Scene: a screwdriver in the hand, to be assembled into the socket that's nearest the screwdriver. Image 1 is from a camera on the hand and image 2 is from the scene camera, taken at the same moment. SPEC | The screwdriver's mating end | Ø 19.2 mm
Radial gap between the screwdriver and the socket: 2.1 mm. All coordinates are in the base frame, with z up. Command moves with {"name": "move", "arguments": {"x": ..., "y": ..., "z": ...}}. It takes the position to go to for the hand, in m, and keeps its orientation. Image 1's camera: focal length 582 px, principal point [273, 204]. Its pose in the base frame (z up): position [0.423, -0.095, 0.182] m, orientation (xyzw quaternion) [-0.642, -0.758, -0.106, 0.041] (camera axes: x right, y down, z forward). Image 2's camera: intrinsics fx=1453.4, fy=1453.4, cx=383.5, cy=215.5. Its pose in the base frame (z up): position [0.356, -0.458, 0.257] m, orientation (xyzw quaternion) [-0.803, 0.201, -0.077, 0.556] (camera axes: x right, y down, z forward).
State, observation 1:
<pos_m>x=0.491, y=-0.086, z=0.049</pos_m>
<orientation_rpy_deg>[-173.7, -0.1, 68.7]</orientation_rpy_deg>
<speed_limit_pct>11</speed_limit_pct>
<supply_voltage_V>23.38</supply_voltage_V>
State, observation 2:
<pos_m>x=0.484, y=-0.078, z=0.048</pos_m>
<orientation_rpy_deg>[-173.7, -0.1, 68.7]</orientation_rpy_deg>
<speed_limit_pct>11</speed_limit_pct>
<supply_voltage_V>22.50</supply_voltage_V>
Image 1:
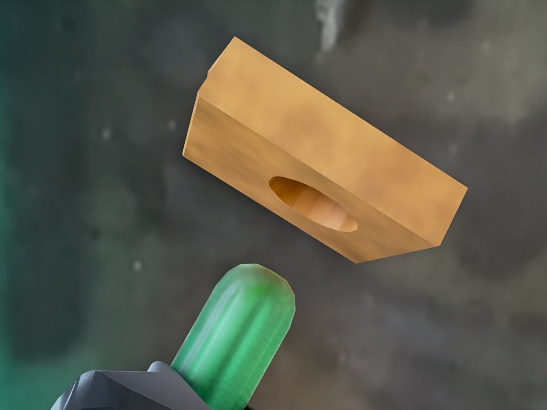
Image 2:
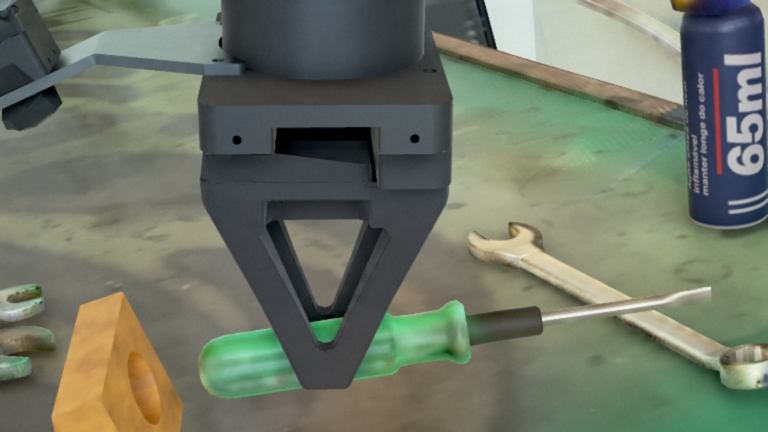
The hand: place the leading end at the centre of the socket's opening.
{"name": "move", "arguments": {"x": 0.468, "y": -0.070, "z": 0.044}}
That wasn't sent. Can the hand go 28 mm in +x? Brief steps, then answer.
Now at x=0.484, y=-0.078, z=0.048
Move by x=0.028, y=0.000, z=0.000
x: 0.484 + 0.028 = 0.512
y: -0.078 + 0.000 = -0.078
z: 0.048 + 0.000 = 0.048
So: {"name": "move", "arguments": {"x": 0.512, "y": -0.078, "z": 0.048}}
